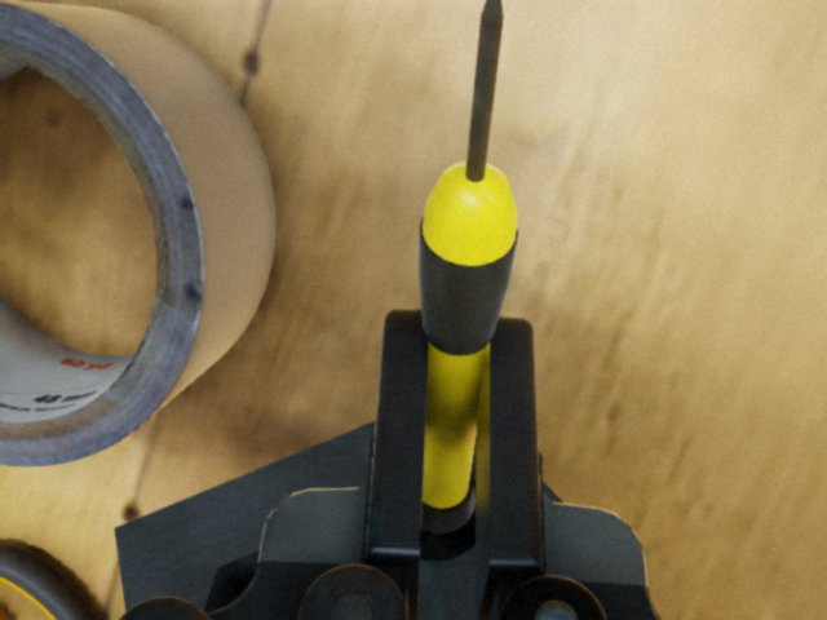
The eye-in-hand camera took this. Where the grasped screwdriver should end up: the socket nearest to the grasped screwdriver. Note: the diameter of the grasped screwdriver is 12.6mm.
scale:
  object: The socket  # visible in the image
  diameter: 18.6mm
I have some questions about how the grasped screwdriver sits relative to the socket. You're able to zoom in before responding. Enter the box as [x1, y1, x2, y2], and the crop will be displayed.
[270, 340, 550, 620]
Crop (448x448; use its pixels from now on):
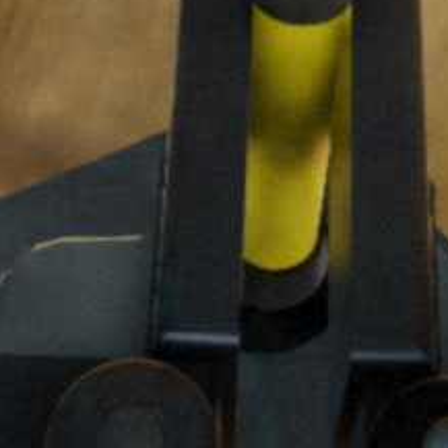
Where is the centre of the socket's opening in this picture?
(270,279)
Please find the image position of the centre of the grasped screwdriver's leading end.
(269,265)
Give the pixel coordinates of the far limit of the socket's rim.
(247,215)
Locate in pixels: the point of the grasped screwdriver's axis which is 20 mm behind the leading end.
(279,180)
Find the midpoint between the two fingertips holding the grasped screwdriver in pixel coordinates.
(296,18)
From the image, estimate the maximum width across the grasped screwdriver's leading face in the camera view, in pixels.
107 px
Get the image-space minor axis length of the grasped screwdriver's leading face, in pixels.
98 px
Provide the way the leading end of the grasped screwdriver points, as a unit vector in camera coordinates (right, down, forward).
[-0.03, 0.60, 0.80]
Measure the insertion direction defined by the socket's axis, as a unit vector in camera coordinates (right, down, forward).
[0.20, 0.66, 0.72]
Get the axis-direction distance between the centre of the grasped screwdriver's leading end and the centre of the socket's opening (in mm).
3.0 mm
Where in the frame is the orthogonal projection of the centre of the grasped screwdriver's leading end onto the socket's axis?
(265,266)
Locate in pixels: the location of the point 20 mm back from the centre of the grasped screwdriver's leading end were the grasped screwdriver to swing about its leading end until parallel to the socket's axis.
(234,166)
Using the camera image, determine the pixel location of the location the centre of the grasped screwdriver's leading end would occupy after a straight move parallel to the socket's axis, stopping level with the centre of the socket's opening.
(274,278)
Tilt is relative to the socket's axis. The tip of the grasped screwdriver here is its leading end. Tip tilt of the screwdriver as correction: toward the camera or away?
As correction, the tip should be tilted 9° toward the camera.
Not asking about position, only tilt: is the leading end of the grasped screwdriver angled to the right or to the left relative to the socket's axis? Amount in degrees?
left, 11°
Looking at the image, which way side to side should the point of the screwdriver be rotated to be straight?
Right
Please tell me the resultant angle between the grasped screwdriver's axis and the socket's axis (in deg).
14°
